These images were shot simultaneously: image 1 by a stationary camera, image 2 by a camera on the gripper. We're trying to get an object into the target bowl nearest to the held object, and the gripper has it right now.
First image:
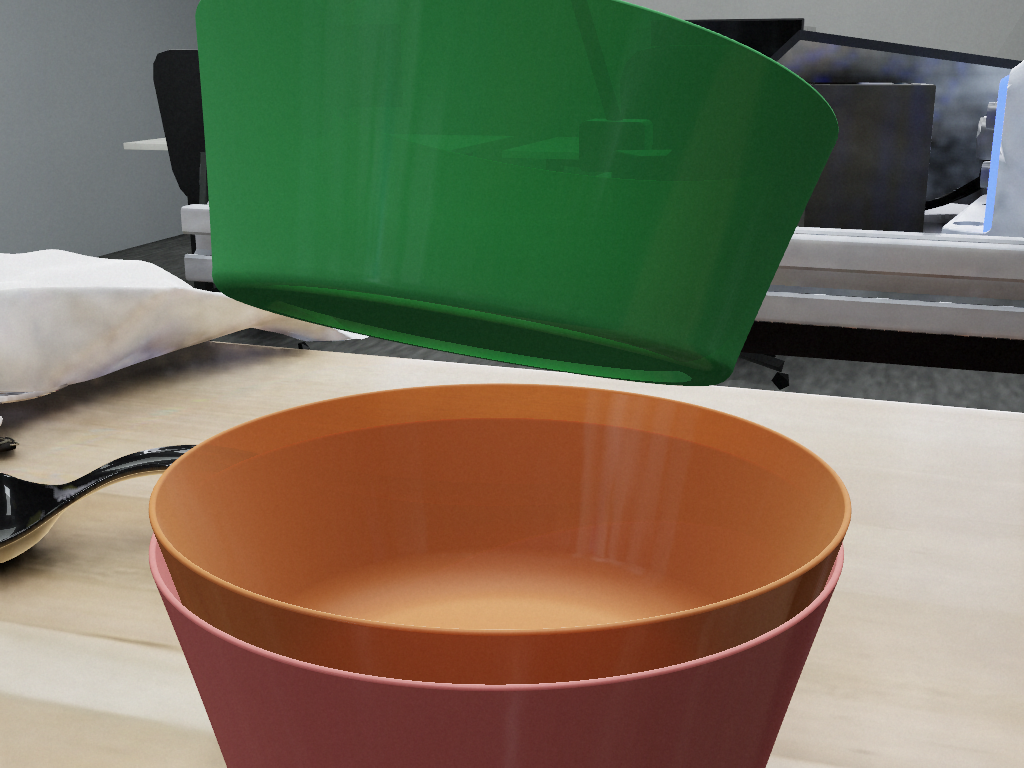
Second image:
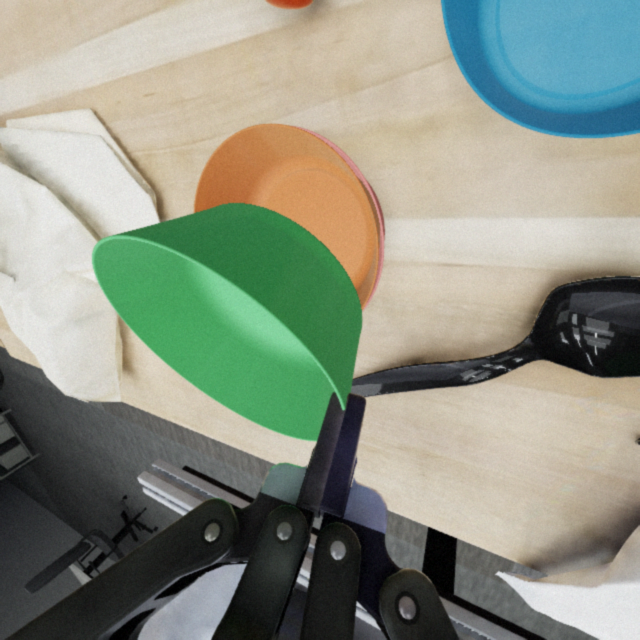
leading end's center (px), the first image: (470,342)
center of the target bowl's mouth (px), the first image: (500,478)
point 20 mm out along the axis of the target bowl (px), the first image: (501,369)
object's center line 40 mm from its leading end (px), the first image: (509,135)
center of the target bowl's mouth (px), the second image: (274,249)
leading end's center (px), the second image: (276,292)
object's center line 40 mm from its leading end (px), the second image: (227,348)
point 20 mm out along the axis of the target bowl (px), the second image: (253,258)
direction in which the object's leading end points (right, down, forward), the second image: [0.45, -0.68, 0.58]
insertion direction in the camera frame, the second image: [0.43, -0.40, 0.81]
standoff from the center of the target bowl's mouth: 19.8 mm
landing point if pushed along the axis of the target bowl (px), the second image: (295,280)
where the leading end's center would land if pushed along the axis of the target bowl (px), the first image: (471,442)
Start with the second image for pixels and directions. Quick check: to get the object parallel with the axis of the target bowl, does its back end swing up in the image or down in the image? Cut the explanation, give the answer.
up
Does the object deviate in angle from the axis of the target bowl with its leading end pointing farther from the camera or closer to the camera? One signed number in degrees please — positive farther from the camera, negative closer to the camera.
-13
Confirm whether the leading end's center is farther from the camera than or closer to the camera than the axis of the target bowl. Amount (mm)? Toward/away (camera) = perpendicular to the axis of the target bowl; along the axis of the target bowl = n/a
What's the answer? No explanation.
closer, 3.5 mm
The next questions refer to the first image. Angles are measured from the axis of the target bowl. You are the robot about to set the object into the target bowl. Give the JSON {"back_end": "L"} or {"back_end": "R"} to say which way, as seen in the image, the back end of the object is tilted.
{"back_end": "R"}
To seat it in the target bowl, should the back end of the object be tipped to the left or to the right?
left
